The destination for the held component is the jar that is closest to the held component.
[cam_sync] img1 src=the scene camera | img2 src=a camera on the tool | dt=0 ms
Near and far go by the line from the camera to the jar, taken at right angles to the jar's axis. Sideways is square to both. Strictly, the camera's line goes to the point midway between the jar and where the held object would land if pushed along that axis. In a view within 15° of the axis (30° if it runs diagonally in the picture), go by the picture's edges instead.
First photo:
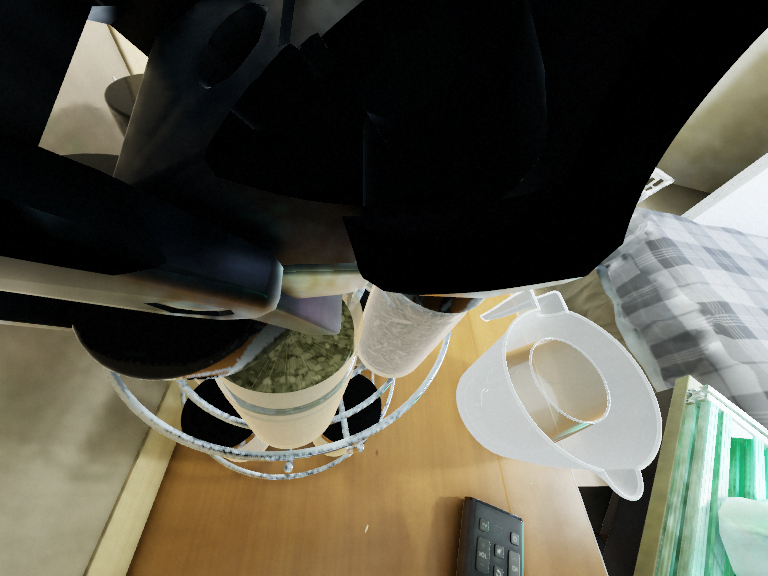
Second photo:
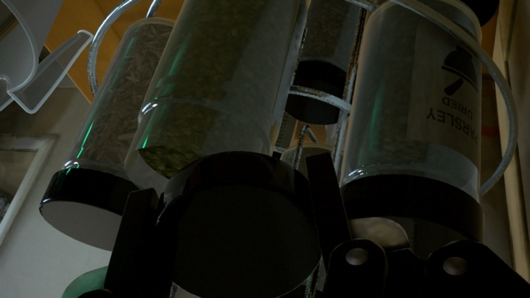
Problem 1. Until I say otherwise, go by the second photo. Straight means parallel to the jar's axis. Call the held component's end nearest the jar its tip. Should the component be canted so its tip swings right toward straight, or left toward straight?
Right
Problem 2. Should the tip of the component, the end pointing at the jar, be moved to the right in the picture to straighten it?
Yes
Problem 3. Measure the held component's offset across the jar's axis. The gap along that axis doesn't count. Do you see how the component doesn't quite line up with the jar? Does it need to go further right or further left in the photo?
It needs to go further left.
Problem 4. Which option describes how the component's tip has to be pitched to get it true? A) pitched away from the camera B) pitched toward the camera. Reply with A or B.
B
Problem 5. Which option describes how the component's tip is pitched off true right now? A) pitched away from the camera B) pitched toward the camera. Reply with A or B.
A
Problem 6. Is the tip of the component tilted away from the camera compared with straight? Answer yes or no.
yes
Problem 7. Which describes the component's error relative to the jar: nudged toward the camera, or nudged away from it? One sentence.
It's nudged toward the camera.
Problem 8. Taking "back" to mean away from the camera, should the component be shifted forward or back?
back
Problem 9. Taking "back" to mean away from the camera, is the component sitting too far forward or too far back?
too far forward
